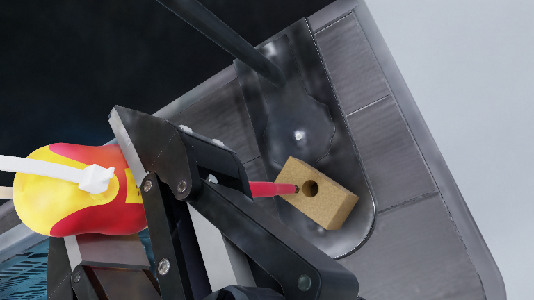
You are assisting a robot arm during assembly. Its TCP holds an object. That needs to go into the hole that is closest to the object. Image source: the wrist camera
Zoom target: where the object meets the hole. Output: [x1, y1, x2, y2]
[250, 140, 350, 240]
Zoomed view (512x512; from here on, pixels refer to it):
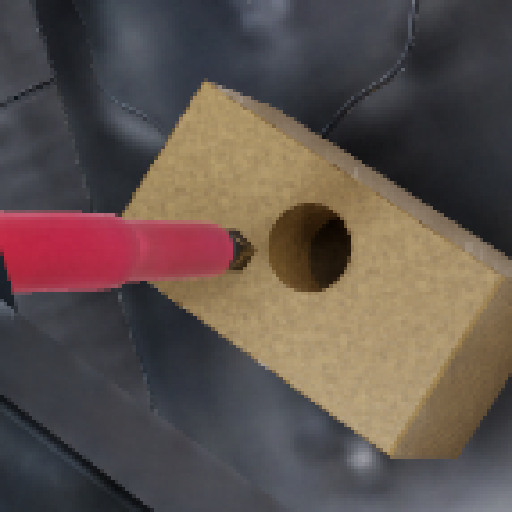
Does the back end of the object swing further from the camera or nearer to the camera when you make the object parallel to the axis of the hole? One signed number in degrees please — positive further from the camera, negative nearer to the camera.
1.2
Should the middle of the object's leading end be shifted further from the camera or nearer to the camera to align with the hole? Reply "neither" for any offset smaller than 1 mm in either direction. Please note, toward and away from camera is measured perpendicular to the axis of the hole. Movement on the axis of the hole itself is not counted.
nearer
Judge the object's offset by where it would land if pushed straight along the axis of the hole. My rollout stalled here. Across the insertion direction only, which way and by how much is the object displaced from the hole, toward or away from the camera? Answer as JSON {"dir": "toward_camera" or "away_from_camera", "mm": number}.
{"dir": "away_from_camera", "mm": 8}
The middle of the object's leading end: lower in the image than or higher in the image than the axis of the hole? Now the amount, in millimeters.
2 mm lower
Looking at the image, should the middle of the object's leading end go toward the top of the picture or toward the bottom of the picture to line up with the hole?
up
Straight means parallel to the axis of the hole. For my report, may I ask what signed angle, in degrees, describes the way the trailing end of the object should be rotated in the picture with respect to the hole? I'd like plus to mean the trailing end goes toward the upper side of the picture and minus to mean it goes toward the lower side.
+5.2°
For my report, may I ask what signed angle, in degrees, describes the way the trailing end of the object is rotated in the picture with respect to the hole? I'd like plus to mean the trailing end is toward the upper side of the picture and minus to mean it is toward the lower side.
-5.2°
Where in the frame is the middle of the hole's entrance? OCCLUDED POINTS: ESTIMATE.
(308,247)
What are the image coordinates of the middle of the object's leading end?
(252,250)
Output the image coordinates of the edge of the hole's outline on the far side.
(267,237)
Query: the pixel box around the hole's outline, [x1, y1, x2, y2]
[267, 202, 351, 292]
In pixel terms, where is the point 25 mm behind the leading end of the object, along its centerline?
(180,251)
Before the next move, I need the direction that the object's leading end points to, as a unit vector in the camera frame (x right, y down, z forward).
[0.44, 0.08, 0.89]
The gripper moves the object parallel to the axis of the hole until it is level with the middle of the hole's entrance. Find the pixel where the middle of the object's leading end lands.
(254,250)
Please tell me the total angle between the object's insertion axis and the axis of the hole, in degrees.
5.3
